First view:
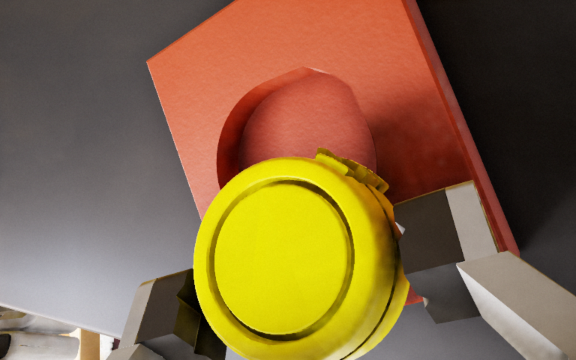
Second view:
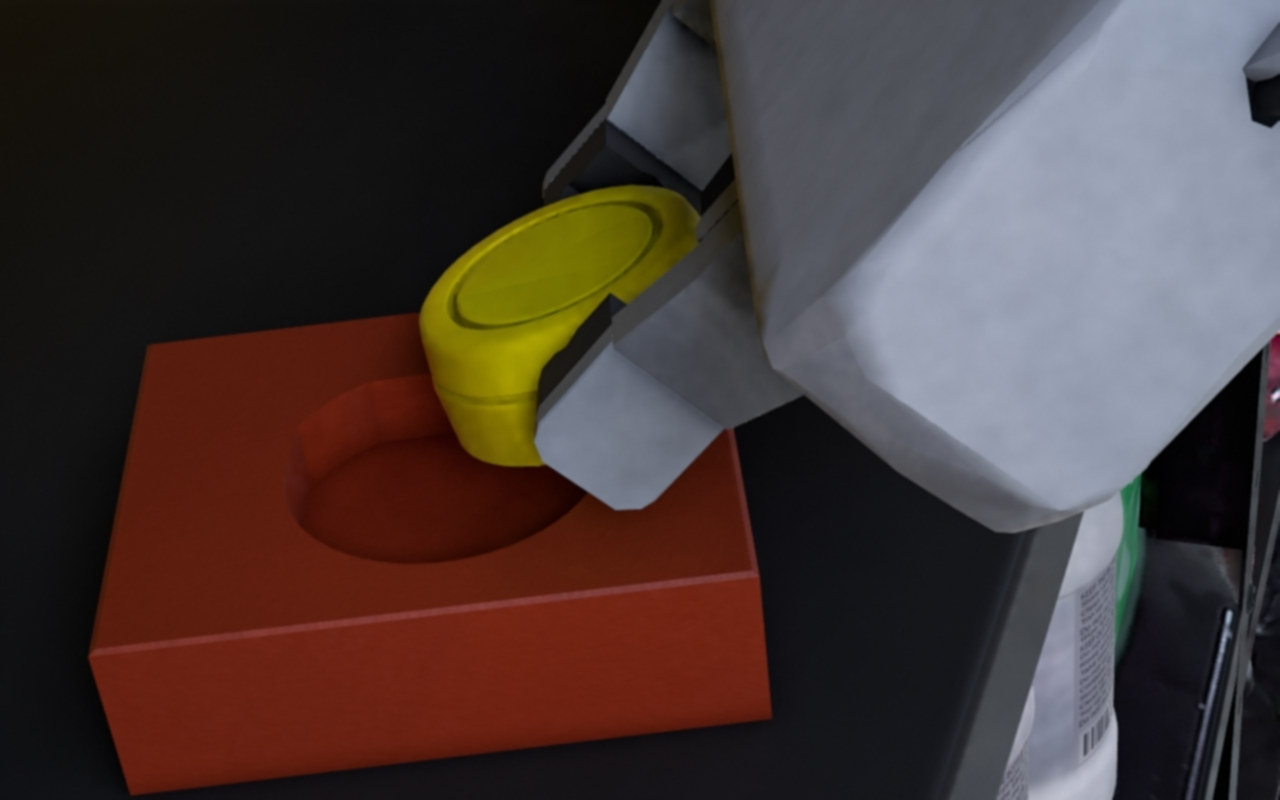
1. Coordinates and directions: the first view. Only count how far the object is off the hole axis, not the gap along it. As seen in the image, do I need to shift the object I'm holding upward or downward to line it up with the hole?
upward
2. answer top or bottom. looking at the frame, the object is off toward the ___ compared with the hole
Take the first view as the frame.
bottom
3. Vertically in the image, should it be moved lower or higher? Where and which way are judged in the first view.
Higher
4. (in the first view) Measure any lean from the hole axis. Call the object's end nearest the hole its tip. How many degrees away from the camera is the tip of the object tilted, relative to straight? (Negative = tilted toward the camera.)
5°
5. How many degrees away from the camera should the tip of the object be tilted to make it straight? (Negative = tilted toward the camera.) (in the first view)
-5°
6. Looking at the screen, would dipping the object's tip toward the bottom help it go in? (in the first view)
No
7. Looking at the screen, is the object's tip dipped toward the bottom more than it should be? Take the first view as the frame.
Yes
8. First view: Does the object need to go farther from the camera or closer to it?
Farther from the camera, by 4 mm.
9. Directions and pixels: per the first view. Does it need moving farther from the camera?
Yes.
